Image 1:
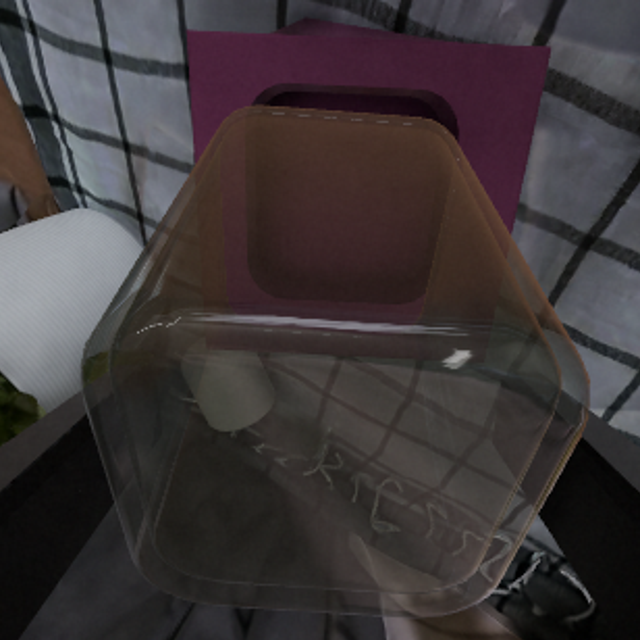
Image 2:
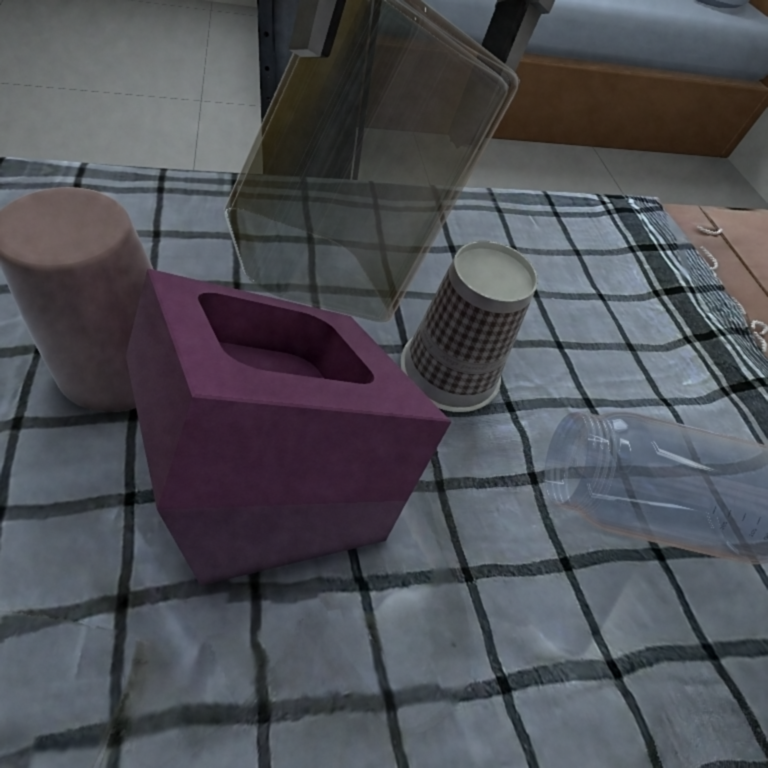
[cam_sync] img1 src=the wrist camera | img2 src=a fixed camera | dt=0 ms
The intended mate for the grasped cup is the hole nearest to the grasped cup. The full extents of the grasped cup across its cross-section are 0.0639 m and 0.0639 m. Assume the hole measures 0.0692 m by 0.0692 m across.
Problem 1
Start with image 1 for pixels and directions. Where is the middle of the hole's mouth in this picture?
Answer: (346, 203)

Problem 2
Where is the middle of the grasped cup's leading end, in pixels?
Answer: (330, 239)

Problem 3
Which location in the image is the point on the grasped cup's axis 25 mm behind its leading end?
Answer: (328, 279)

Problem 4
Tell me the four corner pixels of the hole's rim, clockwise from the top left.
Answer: (243, 80), (465, 91), (432, 306), (247, 297)

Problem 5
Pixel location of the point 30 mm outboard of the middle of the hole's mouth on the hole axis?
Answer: (350, 215)

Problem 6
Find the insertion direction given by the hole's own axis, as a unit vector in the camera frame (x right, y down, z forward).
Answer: [0.03, -0.43, 0.90]

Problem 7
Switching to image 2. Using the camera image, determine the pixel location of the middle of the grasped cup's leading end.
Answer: (308, 264)

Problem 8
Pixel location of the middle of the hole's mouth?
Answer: (287, 336)

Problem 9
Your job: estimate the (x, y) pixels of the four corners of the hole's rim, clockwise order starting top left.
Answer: (192, 287), (324, 317), (385, 387), (230, 365)

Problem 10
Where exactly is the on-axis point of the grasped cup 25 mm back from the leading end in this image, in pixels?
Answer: (336, 208)

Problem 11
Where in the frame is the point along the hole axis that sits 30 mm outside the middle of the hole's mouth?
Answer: (310, 274)

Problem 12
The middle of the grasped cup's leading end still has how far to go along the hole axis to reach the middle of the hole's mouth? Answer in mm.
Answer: 35.5 mm

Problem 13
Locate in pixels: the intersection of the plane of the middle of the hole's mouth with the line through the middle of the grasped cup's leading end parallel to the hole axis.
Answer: (280, 340)

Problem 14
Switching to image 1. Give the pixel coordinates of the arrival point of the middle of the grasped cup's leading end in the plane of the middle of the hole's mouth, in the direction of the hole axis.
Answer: (329, 221)

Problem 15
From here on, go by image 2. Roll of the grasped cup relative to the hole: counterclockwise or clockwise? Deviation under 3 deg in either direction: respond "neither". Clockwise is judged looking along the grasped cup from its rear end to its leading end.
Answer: neither

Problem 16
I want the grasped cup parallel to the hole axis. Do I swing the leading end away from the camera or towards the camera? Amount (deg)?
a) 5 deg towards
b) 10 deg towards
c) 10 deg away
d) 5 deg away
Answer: b

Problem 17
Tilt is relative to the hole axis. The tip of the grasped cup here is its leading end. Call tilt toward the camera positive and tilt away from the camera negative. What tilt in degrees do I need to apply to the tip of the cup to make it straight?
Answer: +10°

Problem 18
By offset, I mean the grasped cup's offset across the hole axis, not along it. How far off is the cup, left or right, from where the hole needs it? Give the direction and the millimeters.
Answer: 2.1 mm left

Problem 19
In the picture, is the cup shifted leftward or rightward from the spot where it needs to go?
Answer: It's shifted leftward.

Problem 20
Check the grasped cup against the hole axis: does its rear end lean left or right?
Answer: Right

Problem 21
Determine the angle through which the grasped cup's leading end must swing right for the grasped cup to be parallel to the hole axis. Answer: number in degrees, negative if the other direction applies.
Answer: +5

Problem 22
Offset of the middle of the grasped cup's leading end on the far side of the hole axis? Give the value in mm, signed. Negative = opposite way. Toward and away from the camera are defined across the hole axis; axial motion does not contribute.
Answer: -7.8
